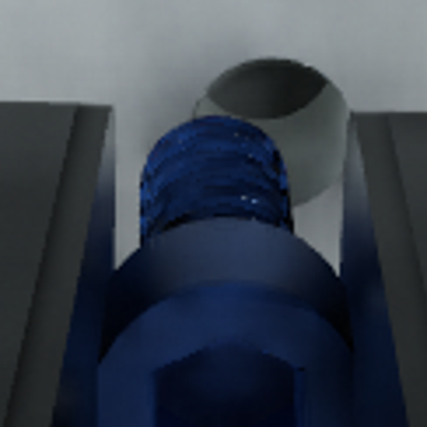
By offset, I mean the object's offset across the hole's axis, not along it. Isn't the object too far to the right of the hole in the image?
No

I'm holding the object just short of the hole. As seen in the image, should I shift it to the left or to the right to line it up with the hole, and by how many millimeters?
To the right, 3.4 mm

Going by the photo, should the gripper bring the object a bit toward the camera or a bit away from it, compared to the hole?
A bit toward the camera, 1.5 mm.
